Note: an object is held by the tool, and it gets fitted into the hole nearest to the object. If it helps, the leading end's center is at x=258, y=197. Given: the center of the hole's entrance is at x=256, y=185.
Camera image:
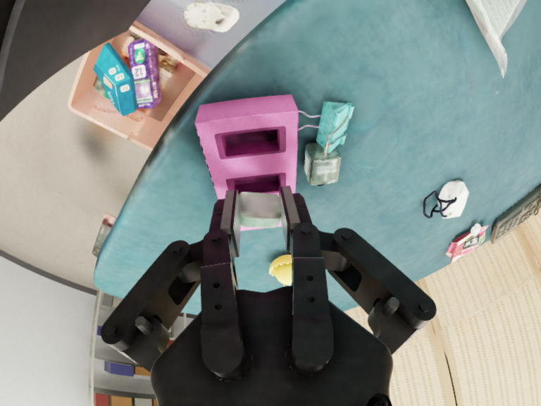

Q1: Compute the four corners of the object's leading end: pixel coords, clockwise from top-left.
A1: x=239, y=191, x=278, y=193, x=275, y=203, x=238, y=201
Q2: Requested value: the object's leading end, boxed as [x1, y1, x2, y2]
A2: [238, 191, 278, 203]
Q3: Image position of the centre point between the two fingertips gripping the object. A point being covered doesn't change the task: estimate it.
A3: x=259, y=206
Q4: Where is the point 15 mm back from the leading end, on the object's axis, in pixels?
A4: x=259, y=215
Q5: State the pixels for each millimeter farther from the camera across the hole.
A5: 1.0
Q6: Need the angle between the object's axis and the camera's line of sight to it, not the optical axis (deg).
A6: 47
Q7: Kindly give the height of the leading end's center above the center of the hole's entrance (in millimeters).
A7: 8
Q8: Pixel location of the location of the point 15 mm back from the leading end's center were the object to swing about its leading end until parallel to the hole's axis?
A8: x=259, y=215
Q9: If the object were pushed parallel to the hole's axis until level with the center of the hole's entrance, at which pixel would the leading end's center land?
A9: x=257, y=188
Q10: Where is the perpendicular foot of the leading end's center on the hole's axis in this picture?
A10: x=257, y=194
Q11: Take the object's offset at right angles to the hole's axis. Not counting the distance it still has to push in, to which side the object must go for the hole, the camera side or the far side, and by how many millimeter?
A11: To the camera side, 3 mm.
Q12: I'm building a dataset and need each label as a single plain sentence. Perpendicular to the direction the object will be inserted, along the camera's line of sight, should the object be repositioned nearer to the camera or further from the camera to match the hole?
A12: It should be repositioned nearer to the camera.
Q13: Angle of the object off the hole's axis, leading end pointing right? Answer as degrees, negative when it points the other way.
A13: 1
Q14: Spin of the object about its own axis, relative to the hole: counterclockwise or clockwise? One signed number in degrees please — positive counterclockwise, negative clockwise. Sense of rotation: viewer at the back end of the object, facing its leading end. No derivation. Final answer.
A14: -14
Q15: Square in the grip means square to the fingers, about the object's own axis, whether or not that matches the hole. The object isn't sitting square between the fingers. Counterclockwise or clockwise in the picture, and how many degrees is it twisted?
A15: Clockwise, 12°
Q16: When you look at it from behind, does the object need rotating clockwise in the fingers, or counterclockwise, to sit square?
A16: counterclockwise
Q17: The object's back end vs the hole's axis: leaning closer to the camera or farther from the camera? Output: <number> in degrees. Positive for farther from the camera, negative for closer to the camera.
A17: -2
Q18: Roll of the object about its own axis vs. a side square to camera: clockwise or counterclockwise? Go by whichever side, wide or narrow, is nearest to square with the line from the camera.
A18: clockwise
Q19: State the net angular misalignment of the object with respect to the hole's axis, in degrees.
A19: 3
